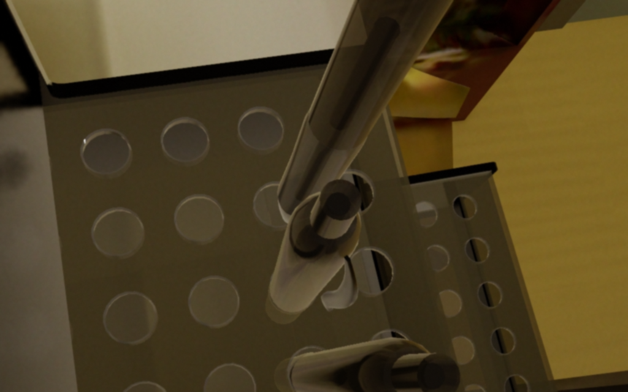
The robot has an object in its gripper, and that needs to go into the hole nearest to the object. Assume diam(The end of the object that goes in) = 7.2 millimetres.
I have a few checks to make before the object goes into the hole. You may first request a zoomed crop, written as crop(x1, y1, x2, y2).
crop(190, 140, 340, 290)
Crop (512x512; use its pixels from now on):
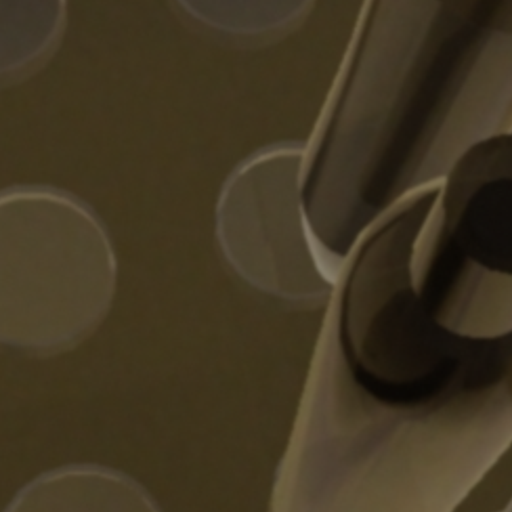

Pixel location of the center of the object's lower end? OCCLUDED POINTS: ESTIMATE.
(340, 264)

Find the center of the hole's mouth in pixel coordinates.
(298, 219)

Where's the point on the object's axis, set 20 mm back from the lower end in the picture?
(389, 170)

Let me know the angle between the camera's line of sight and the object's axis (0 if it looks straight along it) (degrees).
19

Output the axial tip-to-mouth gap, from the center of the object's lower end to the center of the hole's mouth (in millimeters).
4

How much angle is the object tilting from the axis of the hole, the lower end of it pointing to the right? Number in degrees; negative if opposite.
-3

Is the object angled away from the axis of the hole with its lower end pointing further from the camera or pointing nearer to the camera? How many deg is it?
2° nearer

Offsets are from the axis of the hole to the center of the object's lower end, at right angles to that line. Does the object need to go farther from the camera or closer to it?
Farther from the camera, by 4 mm.

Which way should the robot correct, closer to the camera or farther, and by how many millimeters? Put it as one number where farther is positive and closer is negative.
+4 mm
